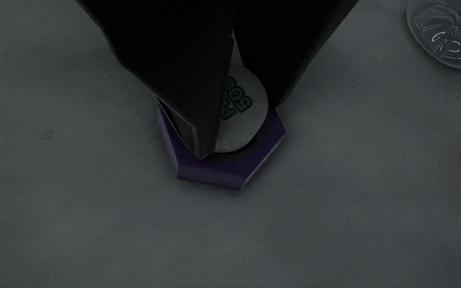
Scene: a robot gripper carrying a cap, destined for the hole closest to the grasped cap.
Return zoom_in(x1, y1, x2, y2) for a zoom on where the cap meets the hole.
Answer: zoom_in(160, 50, 310, 200)
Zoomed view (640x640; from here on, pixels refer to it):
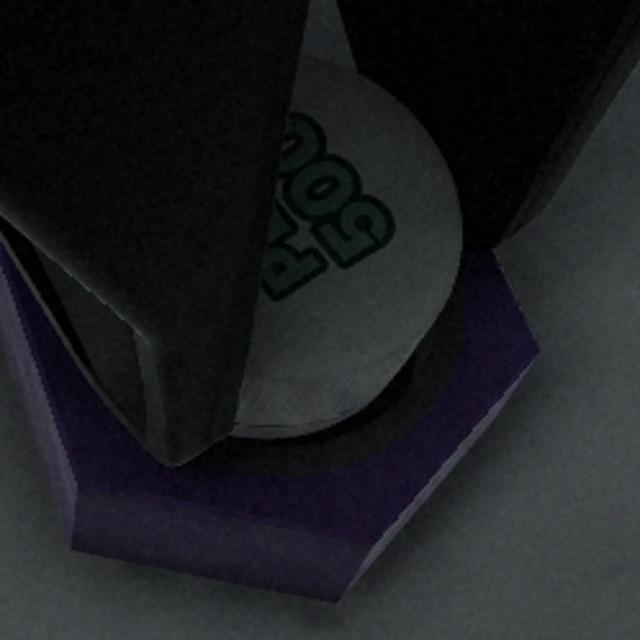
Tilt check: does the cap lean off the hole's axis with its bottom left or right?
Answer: Left
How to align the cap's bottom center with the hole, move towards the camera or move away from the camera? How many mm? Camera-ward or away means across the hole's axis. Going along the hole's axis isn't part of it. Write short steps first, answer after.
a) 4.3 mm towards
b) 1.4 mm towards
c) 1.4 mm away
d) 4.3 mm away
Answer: Bottom at [254, 277], hole at [270, 288]
Gap along the axis ≈ 3.7 mm
Pushed straight in, it lands at [249, 297]
Its miss has a component of 13.9 px towards the camera
Scale that way ≈ 9.62 px/mm
Offset = 13.9 / 9.62 = 1.4 mm
Answer: c
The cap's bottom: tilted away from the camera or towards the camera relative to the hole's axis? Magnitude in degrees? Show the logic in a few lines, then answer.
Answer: If it were straight, the cap would be seen about 29° from end-on
It's seen about 26° from end-on
Its upper end leans 29 - 26 = 3° towards the camera, so its bottom points away from the camera
Answer: Away, 3°
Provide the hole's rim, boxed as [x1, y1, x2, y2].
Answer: [97, 143, 435, 446]
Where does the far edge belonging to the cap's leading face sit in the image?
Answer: [297, 136]
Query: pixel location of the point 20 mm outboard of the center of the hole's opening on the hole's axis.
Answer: [305, 171]
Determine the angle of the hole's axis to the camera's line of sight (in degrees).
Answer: 29°
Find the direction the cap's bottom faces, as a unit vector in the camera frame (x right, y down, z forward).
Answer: [-0.22, 0.32, 0.92]
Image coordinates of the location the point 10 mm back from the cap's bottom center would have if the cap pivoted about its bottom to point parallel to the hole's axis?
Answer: [270, 220]
